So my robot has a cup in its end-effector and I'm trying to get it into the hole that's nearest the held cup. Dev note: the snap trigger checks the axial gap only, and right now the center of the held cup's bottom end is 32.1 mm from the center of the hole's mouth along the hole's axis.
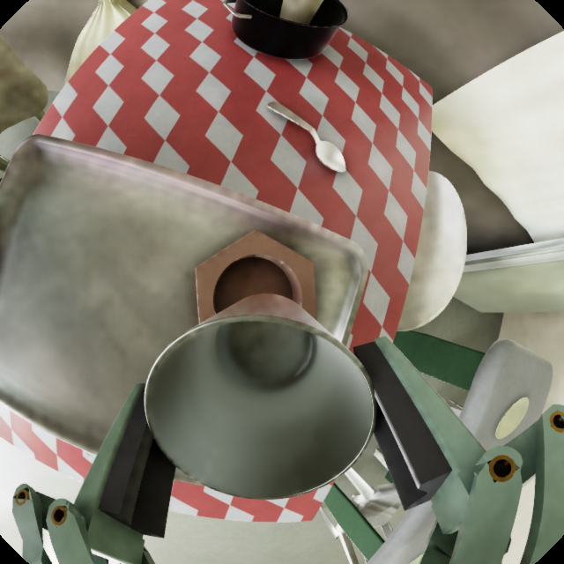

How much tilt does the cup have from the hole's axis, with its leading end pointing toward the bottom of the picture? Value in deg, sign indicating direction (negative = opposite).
-6
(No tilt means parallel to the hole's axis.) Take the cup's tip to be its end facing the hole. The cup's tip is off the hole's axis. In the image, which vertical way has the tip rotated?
Up
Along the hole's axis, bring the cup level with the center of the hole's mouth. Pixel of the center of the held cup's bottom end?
(255, 331)
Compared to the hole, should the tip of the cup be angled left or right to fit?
Left.
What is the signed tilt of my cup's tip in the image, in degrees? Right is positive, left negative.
15°
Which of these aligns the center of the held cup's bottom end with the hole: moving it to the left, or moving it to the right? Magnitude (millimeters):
Right, 2.6 mm
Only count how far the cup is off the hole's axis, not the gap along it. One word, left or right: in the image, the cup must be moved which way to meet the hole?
right
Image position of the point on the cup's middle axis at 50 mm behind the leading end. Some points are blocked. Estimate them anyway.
(262, 388)
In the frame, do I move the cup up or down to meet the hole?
up
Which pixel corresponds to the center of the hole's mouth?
(259, 300)
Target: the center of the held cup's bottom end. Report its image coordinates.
(266, 342)
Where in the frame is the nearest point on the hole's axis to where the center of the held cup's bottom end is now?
(270, 304)
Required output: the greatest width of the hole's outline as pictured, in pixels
91 px
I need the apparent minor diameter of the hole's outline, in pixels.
88 px
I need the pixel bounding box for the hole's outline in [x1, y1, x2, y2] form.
[213, 254, 302, 344]
